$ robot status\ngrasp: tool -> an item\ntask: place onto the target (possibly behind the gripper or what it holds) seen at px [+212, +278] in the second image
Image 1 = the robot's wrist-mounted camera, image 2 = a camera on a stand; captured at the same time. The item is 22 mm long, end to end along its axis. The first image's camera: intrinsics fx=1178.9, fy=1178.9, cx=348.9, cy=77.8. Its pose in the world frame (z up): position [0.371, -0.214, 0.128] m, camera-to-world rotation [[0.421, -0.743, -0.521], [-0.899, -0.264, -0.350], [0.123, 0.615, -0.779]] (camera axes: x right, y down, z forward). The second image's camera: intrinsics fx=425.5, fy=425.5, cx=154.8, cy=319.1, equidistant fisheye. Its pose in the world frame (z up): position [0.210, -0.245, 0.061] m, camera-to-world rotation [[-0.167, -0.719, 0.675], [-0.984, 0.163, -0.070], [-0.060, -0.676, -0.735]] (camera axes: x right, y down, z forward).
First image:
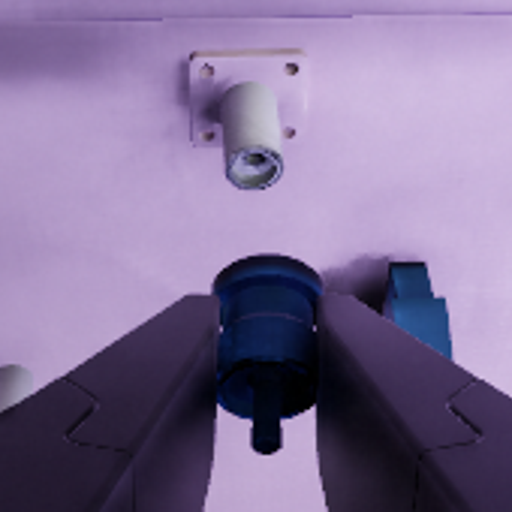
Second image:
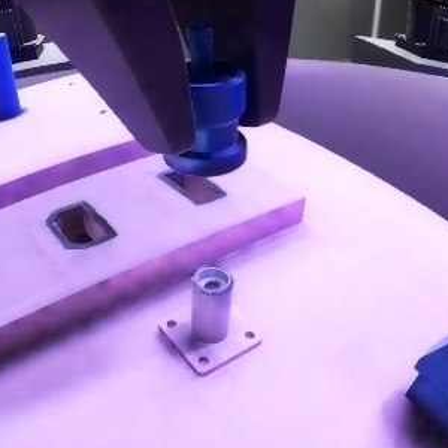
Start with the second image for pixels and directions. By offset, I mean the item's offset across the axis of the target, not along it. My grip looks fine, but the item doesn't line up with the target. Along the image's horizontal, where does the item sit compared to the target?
To the left of it.
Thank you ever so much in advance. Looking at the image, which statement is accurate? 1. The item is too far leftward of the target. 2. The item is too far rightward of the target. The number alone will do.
1
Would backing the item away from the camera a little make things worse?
Yes
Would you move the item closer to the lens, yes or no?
Yes
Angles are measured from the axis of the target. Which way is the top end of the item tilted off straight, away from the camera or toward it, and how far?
Toward the camera, 5 degrees
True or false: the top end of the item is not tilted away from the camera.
True
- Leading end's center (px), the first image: (268, 288)
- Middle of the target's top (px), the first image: (254, 170)
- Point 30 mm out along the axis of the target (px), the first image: (269, 338)
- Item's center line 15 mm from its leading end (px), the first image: (267, 393)
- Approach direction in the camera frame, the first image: [-0.12, -0.62, 0.78]
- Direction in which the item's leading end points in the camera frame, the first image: [-0.04, -0.66, 0.75]
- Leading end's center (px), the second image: (205, 156)
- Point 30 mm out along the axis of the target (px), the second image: (217, 134)
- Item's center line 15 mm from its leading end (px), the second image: (201, 71)
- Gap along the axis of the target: 24.8 mm
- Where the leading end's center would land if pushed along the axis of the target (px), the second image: (203, 269)
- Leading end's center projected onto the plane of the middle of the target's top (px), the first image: (255, 153)
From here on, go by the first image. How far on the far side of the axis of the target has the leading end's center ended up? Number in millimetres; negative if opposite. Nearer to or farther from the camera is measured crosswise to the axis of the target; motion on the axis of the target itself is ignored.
-3.2
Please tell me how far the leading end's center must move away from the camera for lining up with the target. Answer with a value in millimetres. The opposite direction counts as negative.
3.2
